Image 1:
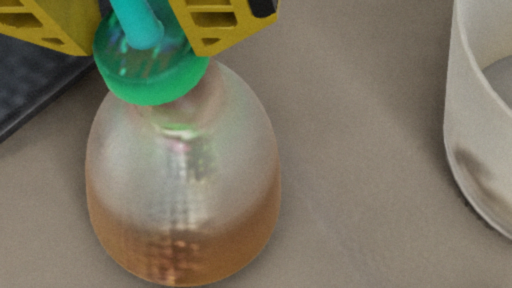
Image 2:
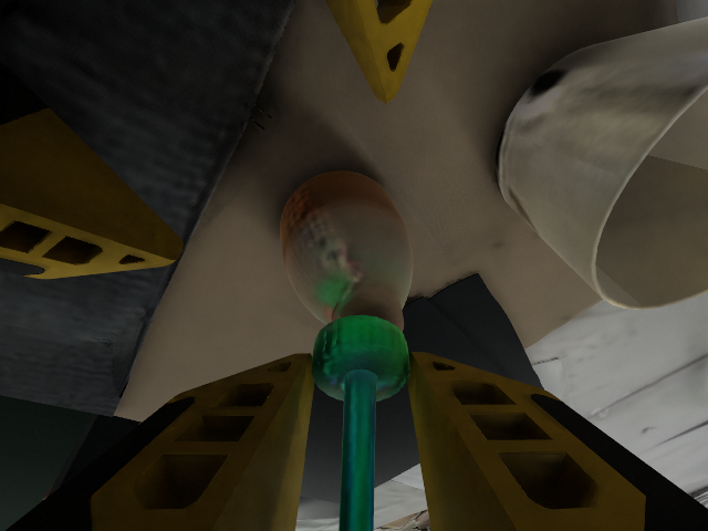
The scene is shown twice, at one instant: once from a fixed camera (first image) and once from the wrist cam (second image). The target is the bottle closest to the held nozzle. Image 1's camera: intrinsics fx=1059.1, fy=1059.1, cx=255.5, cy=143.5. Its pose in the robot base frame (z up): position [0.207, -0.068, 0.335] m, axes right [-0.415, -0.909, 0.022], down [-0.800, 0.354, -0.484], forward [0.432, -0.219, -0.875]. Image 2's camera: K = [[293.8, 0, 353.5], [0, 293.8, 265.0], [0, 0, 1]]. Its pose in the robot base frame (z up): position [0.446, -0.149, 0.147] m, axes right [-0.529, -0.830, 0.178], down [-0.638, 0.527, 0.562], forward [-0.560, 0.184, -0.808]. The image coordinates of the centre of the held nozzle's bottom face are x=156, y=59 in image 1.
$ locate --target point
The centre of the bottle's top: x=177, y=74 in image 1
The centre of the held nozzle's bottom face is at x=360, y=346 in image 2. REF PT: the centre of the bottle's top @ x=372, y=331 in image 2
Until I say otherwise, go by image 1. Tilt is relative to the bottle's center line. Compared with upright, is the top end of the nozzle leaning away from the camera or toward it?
away
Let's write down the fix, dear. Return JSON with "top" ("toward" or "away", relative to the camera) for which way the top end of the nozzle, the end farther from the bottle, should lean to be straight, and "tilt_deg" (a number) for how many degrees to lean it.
{"top": "toward", "tilt_deg": 2}
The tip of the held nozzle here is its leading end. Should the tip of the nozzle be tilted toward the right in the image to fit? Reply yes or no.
no
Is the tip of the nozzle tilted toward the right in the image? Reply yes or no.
yes
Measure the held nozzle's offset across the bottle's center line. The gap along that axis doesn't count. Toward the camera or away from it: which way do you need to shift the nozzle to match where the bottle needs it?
Toward
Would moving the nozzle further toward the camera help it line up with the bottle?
Yes
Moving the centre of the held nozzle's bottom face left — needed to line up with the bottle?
No
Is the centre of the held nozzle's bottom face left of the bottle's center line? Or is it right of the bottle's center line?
Left
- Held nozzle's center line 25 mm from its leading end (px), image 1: x=133, y=7
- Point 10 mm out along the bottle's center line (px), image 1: x=175, y=55
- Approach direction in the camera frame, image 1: [-0.02, 0.48, 0.87]
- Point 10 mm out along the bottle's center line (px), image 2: x=379, y=353
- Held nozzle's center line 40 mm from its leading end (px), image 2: x=361, y=482
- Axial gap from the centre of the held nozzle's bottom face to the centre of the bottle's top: 6.1 mm
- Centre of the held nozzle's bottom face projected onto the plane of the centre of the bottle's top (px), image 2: x=357, y=333
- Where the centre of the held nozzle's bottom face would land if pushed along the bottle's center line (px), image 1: x=157, y=71
